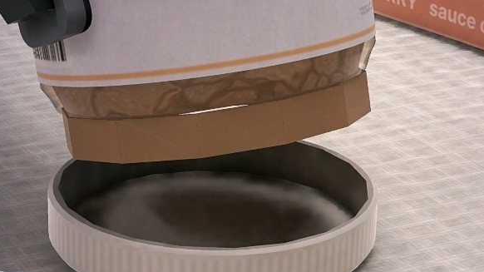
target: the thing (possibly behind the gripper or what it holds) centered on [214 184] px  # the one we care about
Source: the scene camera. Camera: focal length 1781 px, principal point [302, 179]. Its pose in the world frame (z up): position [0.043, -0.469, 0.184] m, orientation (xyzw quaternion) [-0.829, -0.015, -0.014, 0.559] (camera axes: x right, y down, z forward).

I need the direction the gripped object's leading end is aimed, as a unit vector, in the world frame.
[0.17, -0.19, -0.97]
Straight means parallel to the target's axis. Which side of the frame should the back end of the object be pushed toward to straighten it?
Right
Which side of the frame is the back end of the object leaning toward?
Left
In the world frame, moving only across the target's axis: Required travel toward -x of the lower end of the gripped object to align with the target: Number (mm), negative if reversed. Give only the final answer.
0.6
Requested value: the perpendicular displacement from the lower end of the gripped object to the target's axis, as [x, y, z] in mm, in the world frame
[-0.6, -1.0, 0.0]
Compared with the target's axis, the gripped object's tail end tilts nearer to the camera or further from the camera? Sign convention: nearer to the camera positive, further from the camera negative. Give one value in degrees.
-11
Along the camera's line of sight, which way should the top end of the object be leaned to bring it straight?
Toward the camera
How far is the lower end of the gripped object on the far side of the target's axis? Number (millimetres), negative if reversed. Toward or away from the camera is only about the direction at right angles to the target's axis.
1.0
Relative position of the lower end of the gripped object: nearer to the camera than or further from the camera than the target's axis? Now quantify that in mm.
Further, 1.0 mm
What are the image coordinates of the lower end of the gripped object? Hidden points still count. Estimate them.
[218, 129]
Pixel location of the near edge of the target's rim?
[212, 248]
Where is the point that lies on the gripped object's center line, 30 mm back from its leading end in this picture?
[201, 9]
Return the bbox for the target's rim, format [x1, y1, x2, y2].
[59, 130, 367, 248]
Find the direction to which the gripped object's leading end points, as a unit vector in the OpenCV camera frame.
[0.13, 0.97, 0.19]
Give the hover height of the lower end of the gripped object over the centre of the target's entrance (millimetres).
14.4 mm
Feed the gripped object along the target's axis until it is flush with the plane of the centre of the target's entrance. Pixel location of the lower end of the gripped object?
[216, 183]
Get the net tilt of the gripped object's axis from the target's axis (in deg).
15 deg
